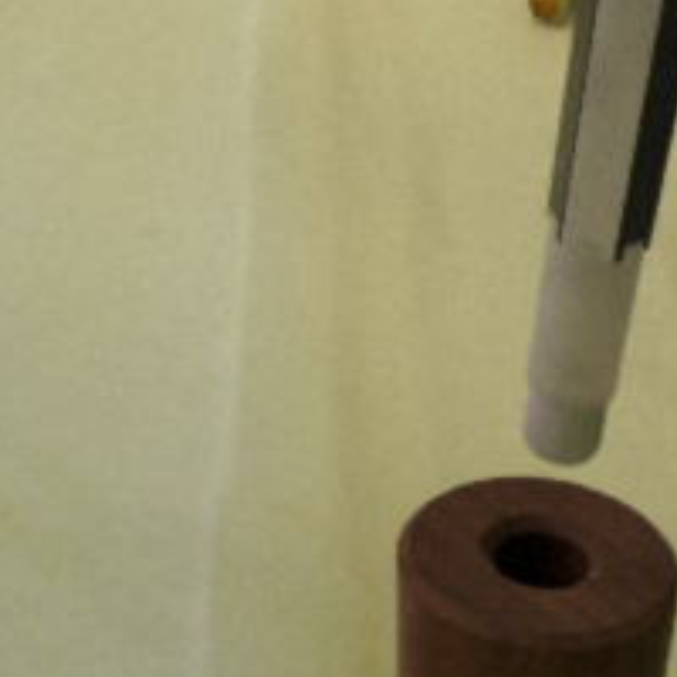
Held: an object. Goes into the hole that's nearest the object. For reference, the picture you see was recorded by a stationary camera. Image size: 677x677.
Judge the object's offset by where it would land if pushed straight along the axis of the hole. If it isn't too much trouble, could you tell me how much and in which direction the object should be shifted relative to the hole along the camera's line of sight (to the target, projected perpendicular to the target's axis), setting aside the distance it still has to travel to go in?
2.7 mm away from the camera
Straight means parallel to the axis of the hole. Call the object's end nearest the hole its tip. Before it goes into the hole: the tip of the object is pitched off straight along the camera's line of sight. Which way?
Away from the lens
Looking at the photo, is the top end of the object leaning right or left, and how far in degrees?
Right, 4°
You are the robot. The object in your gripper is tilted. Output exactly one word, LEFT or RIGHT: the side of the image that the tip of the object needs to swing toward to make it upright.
RIGHT
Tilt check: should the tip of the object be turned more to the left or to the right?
right
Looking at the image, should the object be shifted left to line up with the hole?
Yes
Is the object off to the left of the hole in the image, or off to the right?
It's off to the right.
